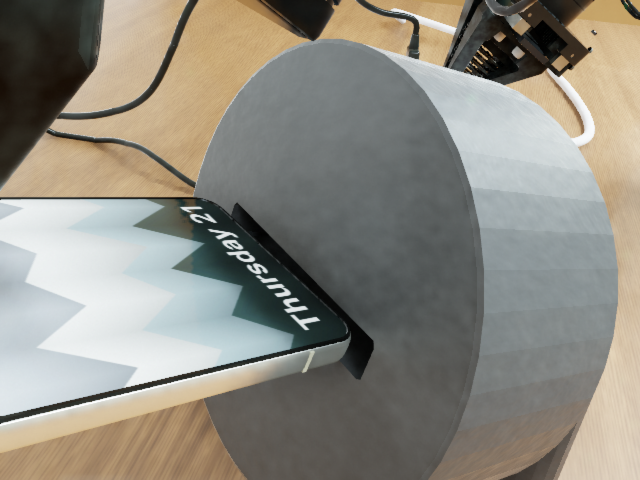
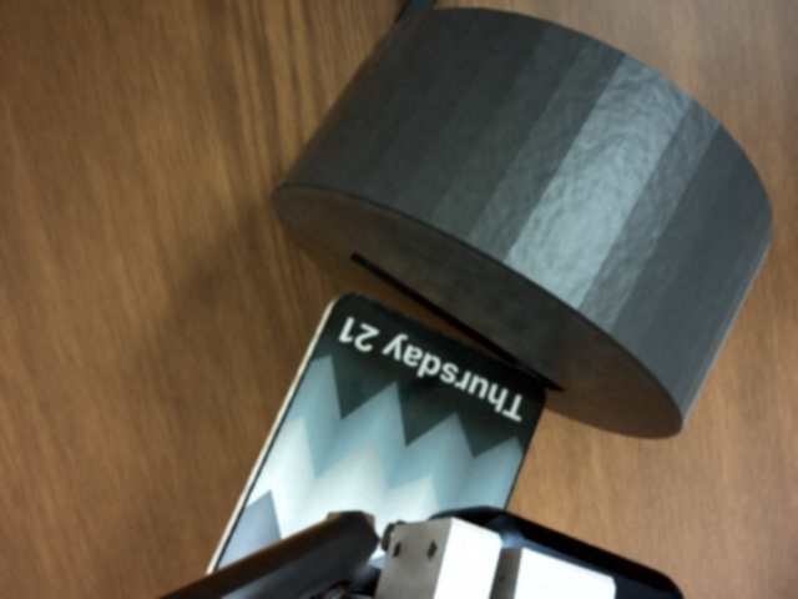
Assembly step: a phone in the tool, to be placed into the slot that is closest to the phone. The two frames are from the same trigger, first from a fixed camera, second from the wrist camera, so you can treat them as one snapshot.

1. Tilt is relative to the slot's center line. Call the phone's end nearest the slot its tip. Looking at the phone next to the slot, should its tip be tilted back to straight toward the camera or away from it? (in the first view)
Its tip should be tilted back toward the camera.
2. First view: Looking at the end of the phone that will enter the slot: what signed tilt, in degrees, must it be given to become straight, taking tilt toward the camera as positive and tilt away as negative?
7°
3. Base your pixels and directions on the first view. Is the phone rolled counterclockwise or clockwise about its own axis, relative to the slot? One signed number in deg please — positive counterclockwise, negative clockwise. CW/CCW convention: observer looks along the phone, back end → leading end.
-2
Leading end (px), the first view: x=275, y=268
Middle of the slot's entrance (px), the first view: x=289, y=279
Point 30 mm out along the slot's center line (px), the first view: x=193, y=281
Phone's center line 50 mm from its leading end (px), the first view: x=108, y=286
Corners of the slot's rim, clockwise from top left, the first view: x=235, y=200, x=376, y=343, x=359, y=382, x=225, y=232
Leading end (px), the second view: x=448, y=334
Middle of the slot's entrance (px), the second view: x=457, y=324
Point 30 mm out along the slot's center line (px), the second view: x=407, y=410
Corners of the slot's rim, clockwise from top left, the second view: x=354, y=251, x=567, y=391, x=550, y=390, x=349, y=258
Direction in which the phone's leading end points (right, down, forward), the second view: [0.39, -0.90, 0.19]
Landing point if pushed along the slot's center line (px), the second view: x=456, y=321
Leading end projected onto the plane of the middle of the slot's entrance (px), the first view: x=289, y=268
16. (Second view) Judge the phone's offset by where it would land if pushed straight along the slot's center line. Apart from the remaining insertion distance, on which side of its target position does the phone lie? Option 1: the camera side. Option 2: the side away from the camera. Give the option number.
1
